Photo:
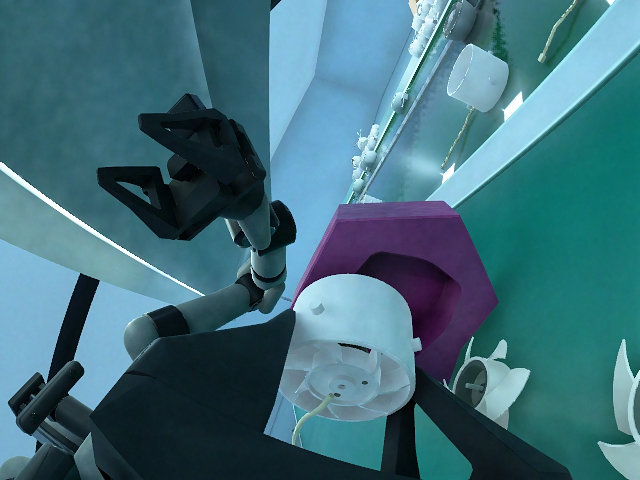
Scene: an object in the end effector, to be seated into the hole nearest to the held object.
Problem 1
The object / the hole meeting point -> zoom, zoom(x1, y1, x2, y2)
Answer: zoom(210, 130, 530, 450)
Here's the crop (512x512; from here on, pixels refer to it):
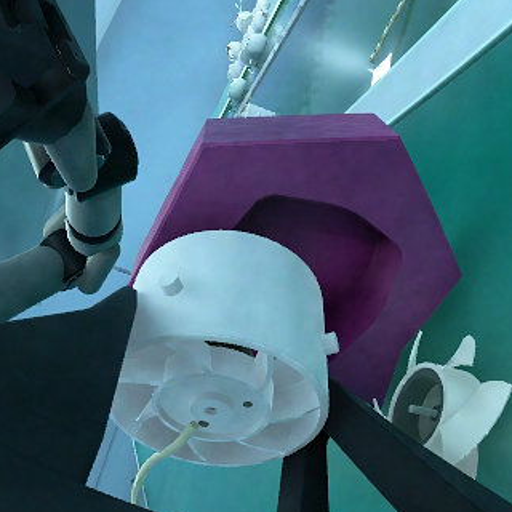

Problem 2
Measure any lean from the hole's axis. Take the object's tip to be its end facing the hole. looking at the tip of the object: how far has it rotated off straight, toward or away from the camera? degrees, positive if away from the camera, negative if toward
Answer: -7°

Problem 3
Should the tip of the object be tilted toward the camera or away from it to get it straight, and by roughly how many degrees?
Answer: Away from the camera, 7°
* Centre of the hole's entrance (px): (300, 289)

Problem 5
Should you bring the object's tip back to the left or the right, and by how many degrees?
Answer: The left, 6°

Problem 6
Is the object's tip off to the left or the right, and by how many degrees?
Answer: The right, 6°
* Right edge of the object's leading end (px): (322, 304)
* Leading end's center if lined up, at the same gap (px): (303, 302)
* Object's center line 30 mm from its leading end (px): (212, 400)
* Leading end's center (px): (226, 308)
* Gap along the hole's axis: 6 mm
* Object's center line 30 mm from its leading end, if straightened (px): (224, 389)
